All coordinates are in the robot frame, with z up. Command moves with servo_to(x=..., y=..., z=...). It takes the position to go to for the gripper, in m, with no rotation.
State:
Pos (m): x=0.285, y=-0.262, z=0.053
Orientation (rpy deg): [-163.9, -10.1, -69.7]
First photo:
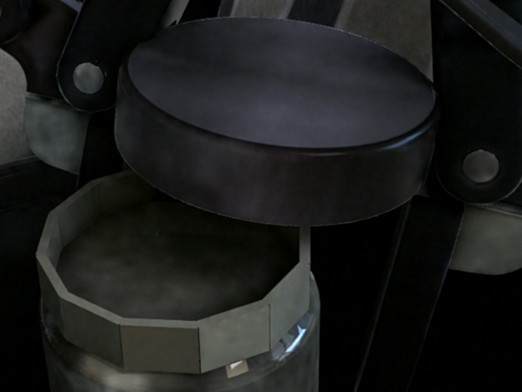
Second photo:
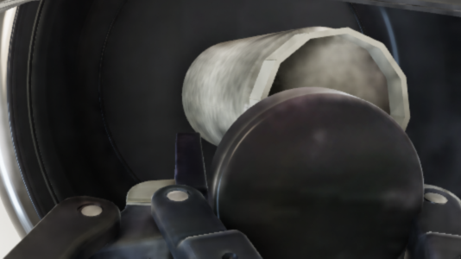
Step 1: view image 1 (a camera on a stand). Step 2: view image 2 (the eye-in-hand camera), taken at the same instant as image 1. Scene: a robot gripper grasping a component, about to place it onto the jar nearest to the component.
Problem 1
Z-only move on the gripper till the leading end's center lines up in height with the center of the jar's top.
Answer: servo_to(x=0.285, y=-0.262, z=0.047)
